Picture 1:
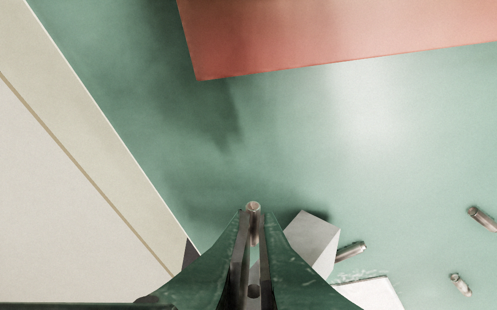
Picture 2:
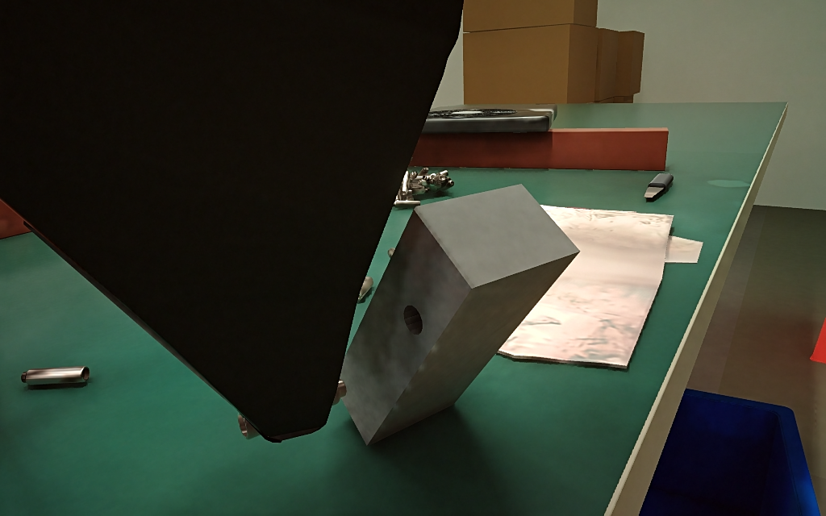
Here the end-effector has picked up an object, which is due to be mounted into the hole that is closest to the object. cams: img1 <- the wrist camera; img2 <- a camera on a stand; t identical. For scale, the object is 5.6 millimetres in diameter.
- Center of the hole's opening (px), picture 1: [253, 291]
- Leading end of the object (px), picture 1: [252, 243]
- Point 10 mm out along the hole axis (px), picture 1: [253, 276]
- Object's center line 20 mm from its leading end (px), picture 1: [253, 207]
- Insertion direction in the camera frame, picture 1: [0.02, 0.79, 0.61]
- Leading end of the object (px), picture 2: [342, 386]
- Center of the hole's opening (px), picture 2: [412, 320]
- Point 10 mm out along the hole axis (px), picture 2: [374, 333]
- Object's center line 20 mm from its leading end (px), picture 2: [247, 423]
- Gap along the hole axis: 18.7 mm
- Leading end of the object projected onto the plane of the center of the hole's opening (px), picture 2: [415, 357]
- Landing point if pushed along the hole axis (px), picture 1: [252, 272]
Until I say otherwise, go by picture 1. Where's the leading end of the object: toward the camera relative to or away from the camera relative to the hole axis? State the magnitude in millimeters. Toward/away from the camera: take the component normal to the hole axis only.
Away, 9.0 mm
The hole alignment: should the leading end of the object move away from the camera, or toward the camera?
Toward
